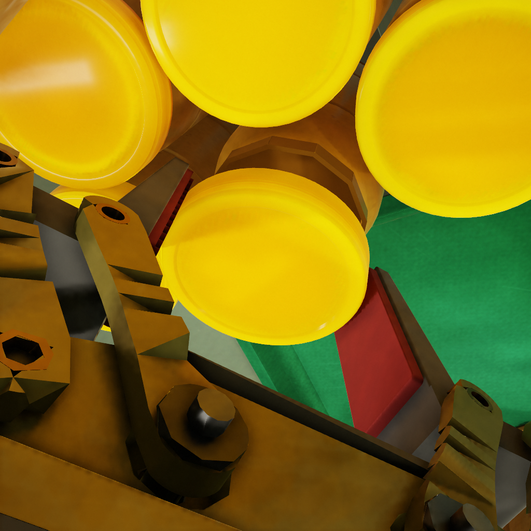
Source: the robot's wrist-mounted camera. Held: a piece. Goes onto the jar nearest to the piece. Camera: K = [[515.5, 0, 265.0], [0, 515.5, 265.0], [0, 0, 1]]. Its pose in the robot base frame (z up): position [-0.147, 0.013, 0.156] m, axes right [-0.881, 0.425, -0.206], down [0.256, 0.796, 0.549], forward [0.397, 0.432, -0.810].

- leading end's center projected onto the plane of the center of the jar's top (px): (276, 231)
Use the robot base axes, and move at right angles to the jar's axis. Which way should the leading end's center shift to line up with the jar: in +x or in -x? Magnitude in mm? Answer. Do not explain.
2.3 mm -x
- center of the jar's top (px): (280, 225)
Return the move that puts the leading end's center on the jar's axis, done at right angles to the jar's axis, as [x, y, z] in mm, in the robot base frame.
[-2.3, -1.5, 0.0]
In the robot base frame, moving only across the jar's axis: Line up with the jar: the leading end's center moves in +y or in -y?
-y
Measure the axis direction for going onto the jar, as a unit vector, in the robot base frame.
[0.00, 0.00, -1.00]
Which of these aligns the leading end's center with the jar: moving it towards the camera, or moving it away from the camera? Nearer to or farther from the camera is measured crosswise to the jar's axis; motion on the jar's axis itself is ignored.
towards
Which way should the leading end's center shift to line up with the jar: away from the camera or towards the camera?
towards
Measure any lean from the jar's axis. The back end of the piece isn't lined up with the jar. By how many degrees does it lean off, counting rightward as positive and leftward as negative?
+4.1°
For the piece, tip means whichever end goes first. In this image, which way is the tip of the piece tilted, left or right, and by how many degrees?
Left, 4.1 degrees
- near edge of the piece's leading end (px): (298, 175)
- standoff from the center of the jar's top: 14.0 mm
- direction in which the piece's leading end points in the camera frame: [0.17, -0.67, 0.73]
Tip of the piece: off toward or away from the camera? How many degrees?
Toward, 7.4°
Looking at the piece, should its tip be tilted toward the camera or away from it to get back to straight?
away
